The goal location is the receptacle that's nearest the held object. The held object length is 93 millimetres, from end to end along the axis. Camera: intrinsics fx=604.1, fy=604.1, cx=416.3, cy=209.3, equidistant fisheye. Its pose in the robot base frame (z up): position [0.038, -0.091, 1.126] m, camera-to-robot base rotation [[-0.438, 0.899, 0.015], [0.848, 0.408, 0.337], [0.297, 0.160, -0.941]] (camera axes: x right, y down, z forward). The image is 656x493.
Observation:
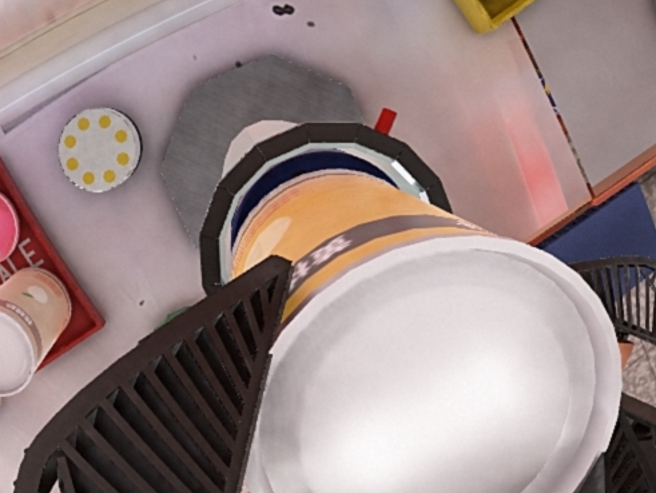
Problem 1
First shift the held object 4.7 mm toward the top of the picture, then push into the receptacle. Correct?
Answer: Yes. It's already straight, so go ahead.
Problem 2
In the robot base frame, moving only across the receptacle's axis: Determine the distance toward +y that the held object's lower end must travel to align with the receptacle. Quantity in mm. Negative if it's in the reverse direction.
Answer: -2.0
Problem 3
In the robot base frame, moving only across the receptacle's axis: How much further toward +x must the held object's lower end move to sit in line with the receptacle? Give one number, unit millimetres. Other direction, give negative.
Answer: -4.3
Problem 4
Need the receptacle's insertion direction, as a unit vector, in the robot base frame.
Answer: [0.00, 0.00, -1.00]
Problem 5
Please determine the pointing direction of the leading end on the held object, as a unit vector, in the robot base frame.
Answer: [0.00, -0.01, -1.00]
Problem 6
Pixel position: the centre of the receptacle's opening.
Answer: (333, 255)
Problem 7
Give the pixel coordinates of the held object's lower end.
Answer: (335, 274)
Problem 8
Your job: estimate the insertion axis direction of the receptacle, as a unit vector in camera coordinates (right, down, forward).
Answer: [-0.30, -0.16, 0.94]
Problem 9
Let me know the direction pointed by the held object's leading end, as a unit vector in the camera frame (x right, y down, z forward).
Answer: [-0.31, -0.16, 0.94]
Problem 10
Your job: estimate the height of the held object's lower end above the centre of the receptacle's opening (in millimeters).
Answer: 3.5
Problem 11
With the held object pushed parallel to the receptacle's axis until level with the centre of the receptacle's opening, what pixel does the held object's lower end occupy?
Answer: (333, 271)
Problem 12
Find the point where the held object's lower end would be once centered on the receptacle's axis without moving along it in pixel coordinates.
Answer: (335, 258)
